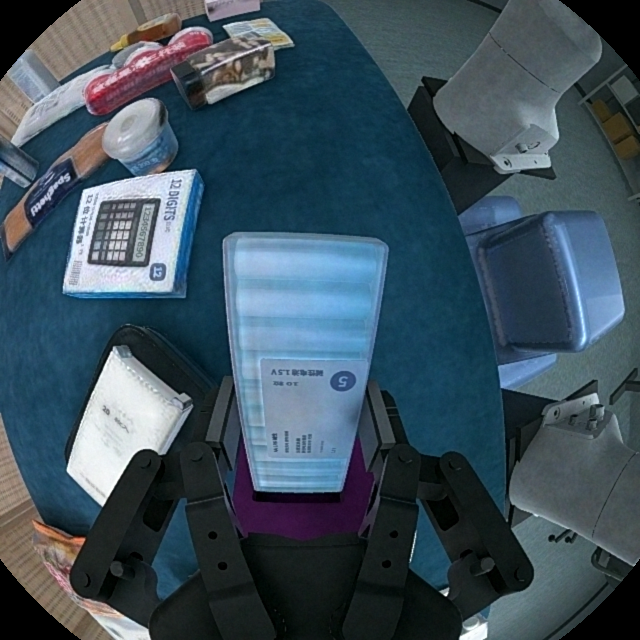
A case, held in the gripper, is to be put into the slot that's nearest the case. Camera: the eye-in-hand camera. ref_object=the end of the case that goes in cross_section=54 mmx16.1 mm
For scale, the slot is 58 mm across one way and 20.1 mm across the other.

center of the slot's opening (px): (298, 489)
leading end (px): (298, 483)
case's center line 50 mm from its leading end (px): (299, 434)
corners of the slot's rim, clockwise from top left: (254, 474), (342, 475), (345, 502), (251, 501)
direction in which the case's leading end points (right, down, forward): [-0.06, 0.90, 0.44]
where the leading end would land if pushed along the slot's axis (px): (298, 486)
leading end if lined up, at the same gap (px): (298, 486)
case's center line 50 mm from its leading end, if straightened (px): (299, 441)

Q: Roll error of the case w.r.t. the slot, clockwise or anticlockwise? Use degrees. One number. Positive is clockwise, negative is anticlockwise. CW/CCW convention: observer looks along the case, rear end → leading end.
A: 0

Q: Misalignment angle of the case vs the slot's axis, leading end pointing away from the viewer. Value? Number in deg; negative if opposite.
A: -5

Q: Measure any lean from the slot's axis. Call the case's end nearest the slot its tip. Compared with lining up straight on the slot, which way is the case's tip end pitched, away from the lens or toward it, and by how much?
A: Toward the lens, 5°

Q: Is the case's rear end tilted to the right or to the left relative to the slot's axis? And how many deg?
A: 0°

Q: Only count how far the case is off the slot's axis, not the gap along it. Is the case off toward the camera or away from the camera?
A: away from the camera
